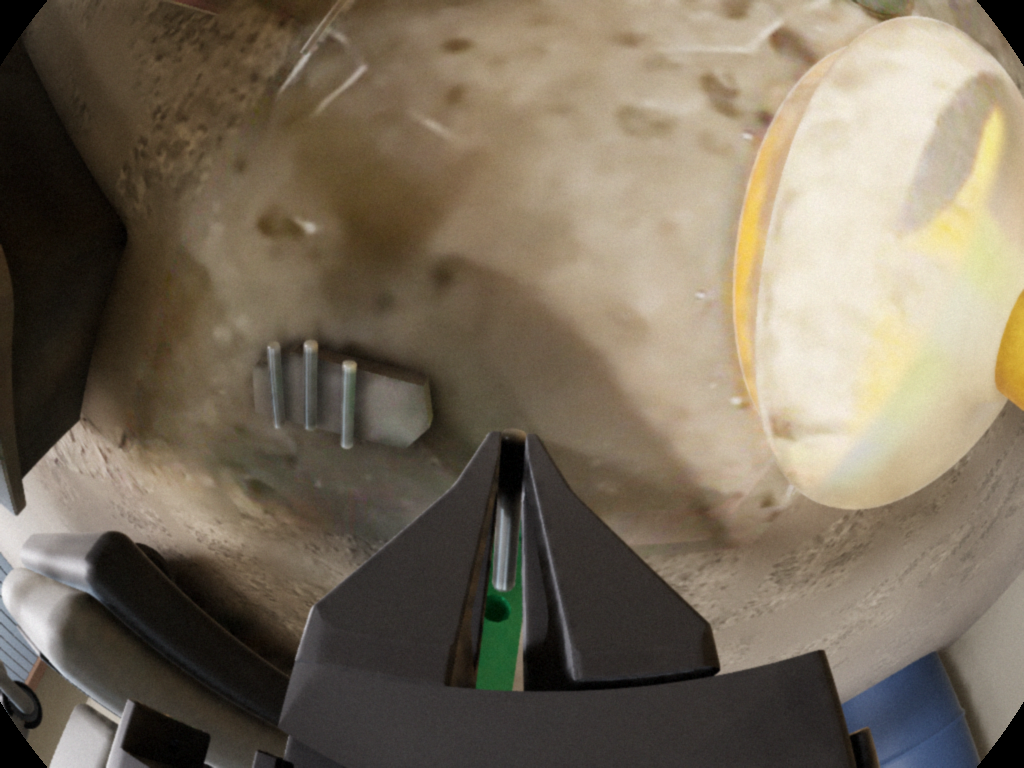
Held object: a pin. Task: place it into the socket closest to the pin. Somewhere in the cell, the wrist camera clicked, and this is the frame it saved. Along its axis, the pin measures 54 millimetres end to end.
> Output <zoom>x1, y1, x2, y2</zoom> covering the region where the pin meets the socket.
<zoom>440, 500, 580, 640</zoom>
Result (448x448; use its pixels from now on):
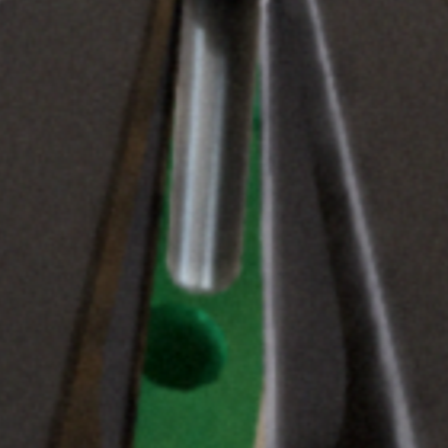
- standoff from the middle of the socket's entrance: 15.2 mm
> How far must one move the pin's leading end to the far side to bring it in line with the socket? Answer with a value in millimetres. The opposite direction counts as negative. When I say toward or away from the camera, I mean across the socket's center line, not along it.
0.3
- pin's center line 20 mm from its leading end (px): [214, 117]
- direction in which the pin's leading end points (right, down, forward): [-0.06, 0.98, 0.17]
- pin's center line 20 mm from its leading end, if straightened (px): [251, 169]
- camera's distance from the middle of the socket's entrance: 15.4 cm
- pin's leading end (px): [202, 279]
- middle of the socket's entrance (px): [177, 346]
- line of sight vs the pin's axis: 52.0 degrees
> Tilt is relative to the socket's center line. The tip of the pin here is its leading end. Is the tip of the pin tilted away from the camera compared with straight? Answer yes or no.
no
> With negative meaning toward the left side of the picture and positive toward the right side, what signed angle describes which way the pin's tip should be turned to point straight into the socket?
-15.3°
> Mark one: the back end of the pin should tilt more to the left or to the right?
right
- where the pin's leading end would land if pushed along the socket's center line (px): [172, 346]
